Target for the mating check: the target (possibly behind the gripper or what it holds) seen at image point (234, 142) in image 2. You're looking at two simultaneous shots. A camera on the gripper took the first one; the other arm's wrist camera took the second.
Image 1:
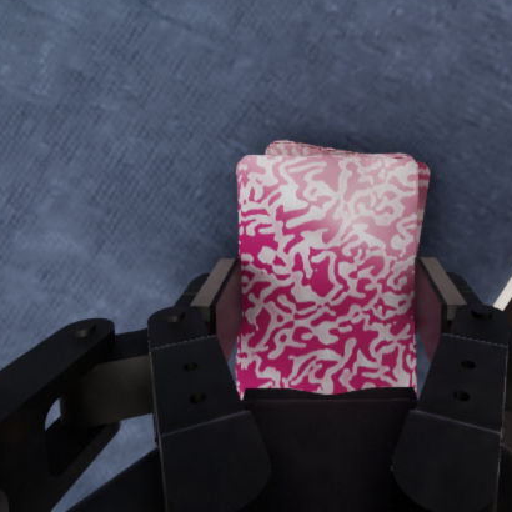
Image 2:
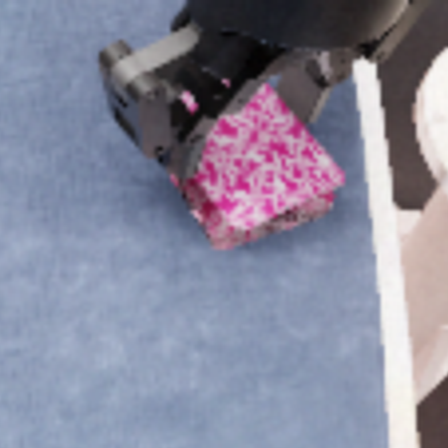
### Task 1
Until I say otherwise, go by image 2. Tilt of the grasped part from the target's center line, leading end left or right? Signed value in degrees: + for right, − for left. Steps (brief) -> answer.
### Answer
Leading end at [236, 136]
10 mm back along its center line: [239, 125]
If it were straight, that would be at [239, 125]
The difference has a component of 0.0 px right
At about 2.36 px/mm, that's 0.0 / 2.36 = 0.0 mm
Its rear end leans asin(0.0 / 10) = 0° that way
Answer: 0
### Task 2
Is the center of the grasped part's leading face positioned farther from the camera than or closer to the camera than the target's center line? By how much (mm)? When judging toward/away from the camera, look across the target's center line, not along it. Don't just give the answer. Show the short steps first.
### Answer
Image 2: leading end at [236, 136], target at [234, 142]
Image 1: leading end at [330, 283], target at [331, 275]
Let g be the gap along the axis, d the offset away from image 2's camera, and s the offset to the right in image 2
s ≈ 0.1 mm
In image 2 it looks 2.9 mm out along the axis: 0.57 g + 0.83 d = 2.9
In image 1 it looks 2.5 mm out along the axis: 0.32 g - 0.61 d + 0.72 s = 2.5
Solving: g = 6.2 mm, d = -0.7 mm
Answer: closer, 0.7 mm
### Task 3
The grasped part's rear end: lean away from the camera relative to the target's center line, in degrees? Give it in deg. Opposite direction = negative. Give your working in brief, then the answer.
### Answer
If it were straight, the grasped part would be seen about 35° from end-on
It's seen about 34° from end-on
Its rear end leans 35 - 34 = 1° closer to the camera, so its leading end points farther from the camera
Answer: -1
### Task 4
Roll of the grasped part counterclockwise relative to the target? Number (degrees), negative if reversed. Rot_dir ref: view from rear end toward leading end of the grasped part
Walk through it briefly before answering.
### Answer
Across its leading end, its midline runs from [176, 73] to [297, 206]
Matched to the target, that would run from [191, 67] to [282, 212]
So it's rolled about 10° counterclockwise
Answer: 10
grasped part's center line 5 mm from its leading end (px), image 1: [330, 288]
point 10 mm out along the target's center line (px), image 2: [237, 131]
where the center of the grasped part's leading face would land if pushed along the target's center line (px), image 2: [234, 143]
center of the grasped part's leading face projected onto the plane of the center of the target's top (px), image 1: [330, 277]
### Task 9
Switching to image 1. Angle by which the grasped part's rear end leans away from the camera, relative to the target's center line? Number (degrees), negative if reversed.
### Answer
0
